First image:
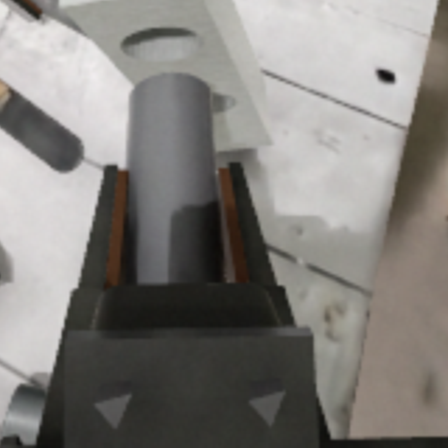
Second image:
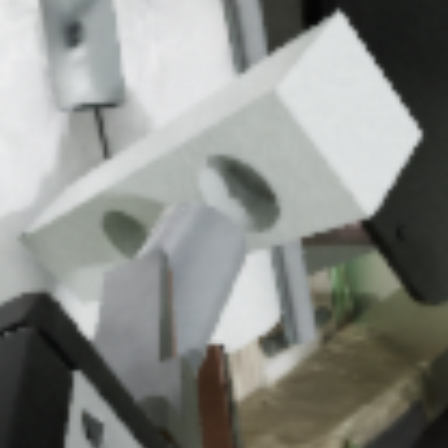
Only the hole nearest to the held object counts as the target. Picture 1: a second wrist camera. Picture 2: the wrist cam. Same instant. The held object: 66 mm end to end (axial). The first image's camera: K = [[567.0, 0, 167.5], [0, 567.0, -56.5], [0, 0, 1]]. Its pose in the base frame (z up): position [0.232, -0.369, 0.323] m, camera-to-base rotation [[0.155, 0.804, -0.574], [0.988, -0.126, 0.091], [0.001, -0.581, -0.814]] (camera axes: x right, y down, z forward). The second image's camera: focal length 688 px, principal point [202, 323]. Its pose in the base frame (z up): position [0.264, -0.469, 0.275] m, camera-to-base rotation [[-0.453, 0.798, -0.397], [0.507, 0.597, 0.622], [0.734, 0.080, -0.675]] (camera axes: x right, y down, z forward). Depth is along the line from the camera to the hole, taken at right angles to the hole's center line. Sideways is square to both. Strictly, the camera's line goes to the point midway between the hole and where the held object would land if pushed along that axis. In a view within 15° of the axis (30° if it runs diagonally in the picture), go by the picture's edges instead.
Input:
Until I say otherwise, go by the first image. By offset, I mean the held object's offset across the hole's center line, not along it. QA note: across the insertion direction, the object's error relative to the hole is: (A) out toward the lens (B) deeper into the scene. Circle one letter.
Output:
B
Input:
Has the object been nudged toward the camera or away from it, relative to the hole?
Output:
Away from it
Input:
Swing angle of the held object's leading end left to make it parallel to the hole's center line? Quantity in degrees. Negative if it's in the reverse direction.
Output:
0
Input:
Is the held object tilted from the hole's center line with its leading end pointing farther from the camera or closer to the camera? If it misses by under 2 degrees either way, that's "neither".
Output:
farther
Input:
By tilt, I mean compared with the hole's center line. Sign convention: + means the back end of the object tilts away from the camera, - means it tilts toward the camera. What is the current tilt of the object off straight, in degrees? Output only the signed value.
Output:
-15
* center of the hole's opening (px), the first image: [162, 45]
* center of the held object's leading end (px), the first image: [170, 97]
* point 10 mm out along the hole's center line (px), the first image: [163, 72]
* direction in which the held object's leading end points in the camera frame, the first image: [-0.02, -0.63, 0.78]
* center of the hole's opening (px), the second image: [237, 195]
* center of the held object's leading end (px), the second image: [203, 239]
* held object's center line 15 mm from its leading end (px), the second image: [186, 273]
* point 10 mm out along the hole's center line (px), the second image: [221, 216]
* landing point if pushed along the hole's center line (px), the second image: [232, 201]
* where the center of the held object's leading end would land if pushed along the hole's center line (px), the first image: [168, 49]
